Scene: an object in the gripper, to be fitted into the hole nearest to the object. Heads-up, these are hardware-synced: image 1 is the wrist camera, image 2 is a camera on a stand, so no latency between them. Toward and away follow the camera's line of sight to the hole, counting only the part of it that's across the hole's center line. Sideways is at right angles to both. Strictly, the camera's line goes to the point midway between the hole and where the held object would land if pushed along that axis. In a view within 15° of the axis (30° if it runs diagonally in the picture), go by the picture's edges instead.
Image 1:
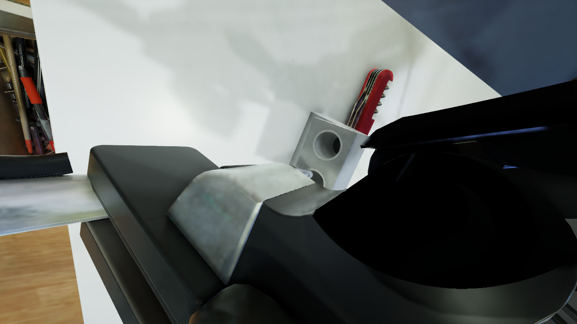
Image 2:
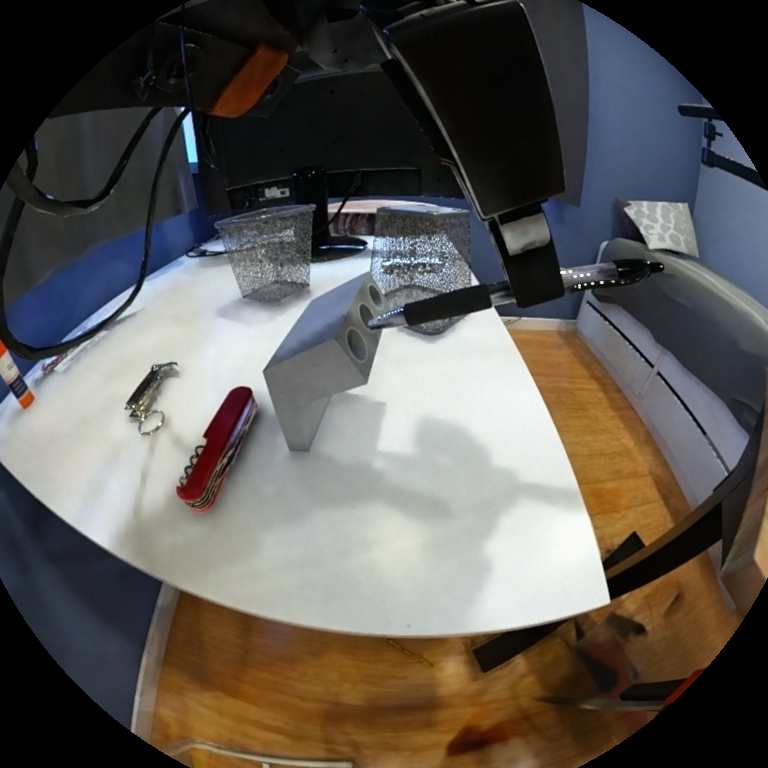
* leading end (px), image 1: [309, 174]
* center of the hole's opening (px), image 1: [311, 182]
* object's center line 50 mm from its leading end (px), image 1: [239, 181]
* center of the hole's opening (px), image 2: [367, 317]
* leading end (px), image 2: [370, 325]
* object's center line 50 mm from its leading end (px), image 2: [473, 299]
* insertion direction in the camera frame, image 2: [-0.86, 0.26, 0.43]
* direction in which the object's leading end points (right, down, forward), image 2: [-0.91, 0.17, 0.38]
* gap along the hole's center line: 0.8 mm
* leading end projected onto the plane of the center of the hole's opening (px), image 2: [368, 326]
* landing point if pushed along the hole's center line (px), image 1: [310, 174]
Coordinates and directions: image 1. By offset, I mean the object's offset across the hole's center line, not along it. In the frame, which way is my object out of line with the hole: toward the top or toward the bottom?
top
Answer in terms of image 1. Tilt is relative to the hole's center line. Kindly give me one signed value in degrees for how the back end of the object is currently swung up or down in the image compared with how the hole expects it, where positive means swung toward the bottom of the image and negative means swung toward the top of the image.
-5°
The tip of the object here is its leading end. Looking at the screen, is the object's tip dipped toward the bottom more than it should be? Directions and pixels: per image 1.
Yes
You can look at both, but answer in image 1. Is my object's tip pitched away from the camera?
No.
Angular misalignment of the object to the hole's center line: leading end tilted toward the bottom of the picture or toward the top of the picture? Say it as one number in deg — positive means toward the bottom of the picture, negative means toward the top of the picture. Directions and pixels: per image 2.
-6
